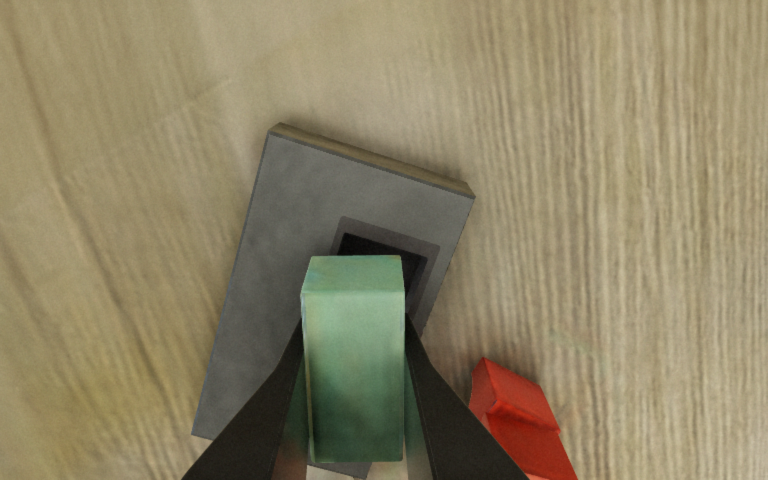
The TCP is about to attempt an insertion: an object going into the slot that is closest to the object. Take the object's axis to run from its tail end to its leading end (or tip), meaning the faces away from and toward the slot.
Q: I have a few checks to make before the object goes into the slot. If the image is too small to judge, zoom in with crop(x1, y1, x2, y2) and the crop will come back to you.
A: crop(230, 170, 540, 480)
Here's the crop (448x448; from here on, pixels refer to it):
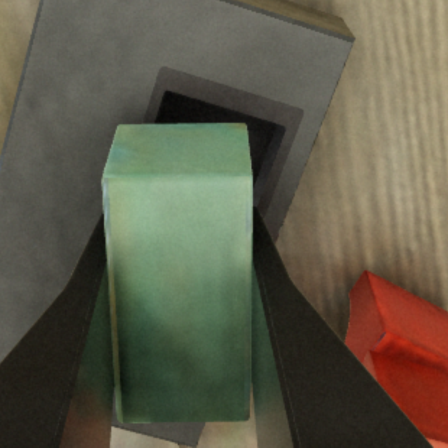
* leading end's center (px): (185, 239)
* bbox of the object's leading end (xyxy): [117, 121, 247, 345]
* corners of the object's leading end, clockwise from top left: (117, 123), (247, 121), (246, 344), (129, 345)
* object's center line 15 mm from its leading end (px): (182, 272)
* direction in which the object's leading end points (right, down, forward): [-0.01, -0.33, 0.94]
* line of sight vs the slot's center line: 27°
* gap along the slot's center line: 9.0 mm
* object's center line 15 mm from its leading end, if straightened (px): (182, 272)
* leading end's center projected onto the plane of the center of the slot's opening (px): (186, 222)

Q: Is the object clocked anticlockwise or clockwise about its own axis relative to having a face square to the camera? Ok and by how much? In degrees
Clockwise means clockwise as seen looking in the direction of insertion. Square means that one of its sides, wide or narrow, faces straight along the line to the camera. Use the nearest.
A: 5° anticlockwise

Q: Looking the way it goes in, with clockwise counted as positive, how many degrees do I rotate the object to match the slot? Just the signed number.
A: +18

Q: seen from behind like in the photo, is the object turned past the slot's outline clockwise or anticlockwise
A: anticlockwise
